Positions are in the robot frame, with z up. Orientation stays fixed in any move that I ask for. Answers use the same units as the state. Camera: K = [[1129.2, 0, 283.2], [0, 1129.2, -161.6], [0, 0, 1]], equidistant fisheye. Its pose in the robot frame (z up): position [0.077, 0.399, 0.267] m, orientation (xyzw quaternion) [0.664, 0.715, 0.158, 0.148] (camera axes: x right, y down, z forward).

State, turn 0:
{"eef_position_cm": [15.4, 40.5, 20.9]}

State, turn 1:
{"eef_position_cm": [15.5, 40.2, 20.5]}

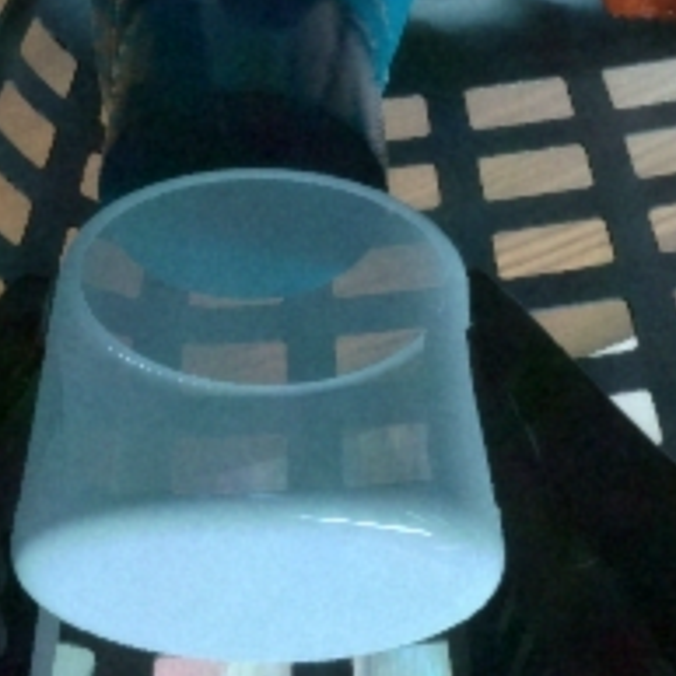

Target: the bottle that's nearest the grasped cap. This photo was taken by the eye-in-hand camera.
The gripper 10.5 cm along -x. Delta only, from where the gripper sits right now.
[-10.5, 0.0, 0.0]
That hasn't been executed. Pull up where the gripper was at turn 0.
[15.4, 40.5, 20.9]
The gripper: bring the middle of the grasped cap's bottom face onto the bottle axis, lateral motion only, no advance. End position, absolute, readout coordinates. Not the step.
[15.5, 40.0, 20.5]
